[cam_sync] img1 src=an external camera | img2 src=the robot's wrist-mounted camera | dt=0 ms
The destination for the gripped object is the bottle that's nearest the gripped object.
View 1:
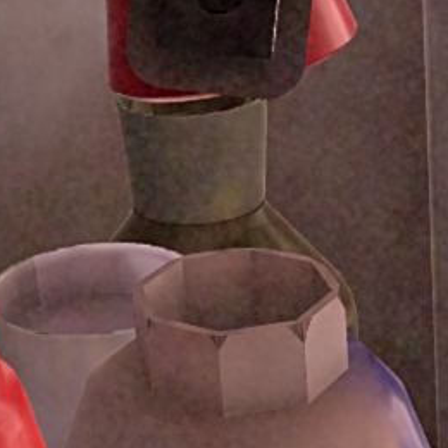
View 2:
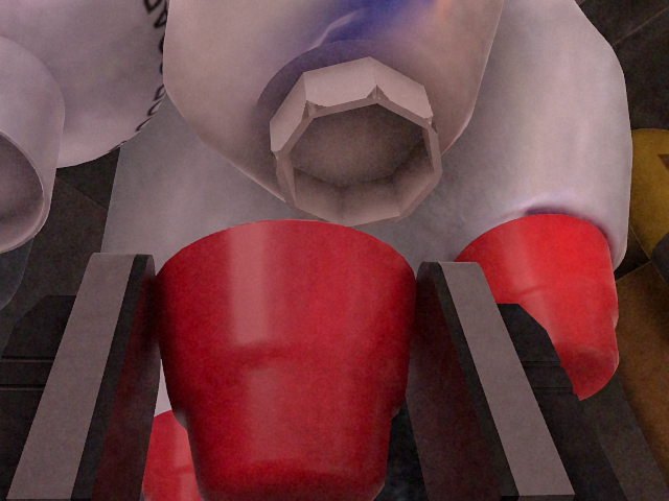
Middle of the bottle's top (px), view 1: (235, 288)
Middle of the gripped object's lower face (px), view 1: (232, 59)
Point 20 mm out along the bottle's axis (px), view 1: (226, 148)
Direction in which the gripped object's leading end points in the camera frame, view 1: [0.25, 0.94, 0.22]
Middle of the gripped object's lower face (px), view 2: (285, 295)
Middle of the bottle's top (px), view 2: (360, 170)
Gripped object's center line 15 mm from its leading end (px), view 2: (289, 399)
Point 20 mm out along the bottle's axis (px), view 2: (376, 255)
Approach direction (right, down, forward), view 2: [-0.09, -0.70, 0.71]
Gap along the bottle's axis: 28.1 mm
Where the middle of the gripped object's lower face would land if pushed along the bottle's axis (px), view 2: (277, 166)
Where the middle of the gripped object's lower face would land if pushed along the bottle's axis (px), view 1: (245, 247)

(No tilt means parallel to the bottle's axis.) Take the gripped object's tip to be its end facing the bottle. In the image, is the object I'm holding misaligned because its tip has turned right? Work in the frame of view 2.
Yes

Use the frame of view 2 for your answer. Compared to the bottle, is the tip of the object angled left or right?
Right.

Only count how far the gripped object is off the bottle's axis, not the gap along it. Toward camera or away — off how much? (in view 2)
2.9 mm toward the camera.

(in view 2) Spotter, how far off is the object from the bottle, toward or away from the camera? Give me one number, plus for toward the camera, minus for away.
+2.9 mm

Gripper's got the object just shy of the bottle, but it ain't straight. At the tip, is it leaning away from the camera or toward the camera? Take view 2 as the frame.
Toward

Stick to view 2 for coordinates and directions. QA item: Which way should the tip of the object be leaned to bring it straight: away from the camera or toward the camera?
The tip should be leaned 9° away from the camera.

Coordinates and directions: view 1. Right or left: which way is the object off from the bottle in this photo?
It's off to the right.

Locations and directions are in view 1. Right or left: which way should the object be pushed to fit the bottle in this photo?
It should be pushed to the left.
